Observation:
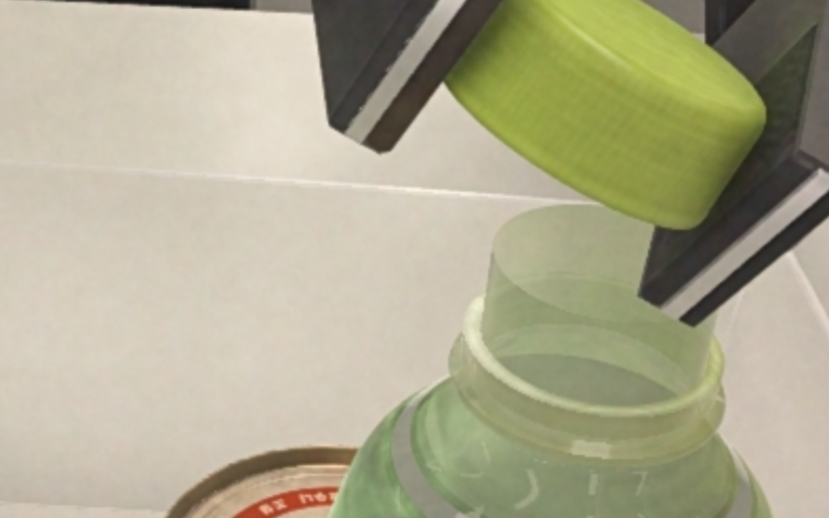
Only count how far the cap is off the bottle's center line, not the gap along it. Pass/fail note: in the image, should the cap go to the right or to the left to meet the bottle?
To the right

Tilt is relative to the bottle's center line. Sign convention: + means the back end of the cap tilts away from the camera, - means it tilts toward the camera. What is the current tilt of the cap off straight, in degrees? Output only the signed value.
+9

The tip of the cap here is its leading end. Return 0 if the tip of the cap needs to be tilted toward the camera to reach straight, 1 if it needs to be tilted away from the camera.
1

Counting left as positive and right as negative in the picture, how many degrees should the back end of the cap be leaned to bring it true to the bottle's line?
23°

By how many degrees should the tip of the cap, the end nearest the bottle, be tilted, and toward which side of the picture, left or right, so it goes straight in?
23° to the right

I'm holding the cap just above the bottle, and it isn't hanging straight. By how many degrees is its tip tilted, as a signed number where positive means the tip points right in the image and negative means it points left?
-23°

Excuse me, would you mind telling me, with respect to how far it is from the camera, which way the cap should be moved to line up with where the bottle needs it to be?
Farther from the camera

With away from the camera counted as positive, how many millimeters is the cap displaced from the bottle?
-15.2 mm

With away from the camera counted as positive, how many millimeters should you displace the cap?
15.2 mm
